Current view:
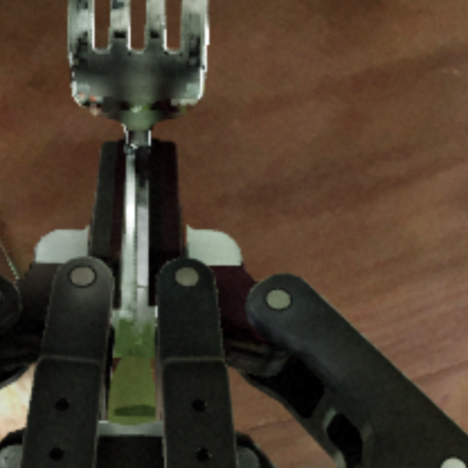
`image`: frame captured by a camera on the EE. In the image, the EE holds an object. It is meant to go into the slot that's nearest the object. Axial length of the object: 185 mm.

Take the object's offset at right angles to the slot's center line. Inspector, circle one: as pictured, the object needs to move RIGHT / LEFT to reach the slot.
Right
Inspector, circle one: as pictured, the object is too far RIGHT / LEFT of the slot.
Left
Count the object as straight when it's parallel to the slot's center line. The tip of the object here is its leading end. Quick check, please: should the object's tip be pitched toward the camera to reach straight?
Yes
